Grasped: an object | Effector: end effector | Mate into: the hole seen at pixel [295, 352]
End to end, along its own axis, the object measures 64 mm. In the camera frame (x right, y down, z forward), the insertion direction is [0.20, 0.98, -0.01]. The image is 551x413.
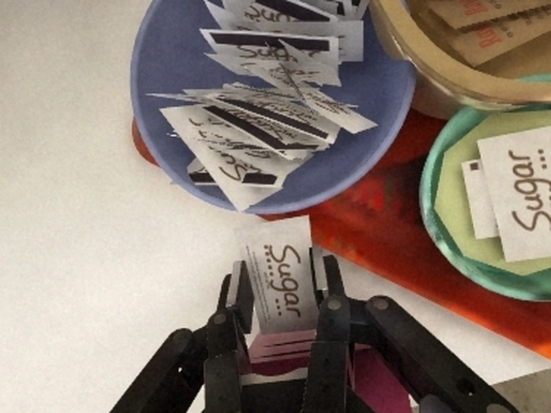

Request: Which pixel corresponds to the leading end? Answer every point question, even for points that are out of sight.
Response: (290, 332)
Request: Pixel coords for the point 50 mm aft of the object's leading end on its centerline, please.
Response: (274, 246)
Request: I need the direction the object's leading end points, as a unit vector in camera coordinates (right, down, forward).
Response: [0.18, 0.98, 0.11]
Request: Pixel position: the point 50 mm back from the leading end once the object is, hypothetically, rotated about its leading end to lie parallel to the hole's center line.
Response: (272, 245)
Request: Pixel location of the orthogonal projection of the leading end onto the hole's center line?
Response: (294, 346)
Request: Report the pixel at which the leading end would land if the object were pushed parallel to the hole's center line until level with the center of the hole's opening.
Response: (291, 337)
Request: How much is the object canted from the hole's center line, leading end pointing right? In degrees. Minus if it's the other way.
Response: -1
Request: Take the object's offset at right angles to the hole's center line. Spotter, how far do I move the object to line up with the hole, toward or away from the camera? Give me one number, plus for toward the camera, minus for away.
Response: +23 mm
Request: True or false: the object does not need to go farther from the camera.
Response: True
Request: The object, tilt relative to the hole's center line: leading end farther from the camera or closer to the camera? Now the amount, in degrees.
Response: Farther, 7°
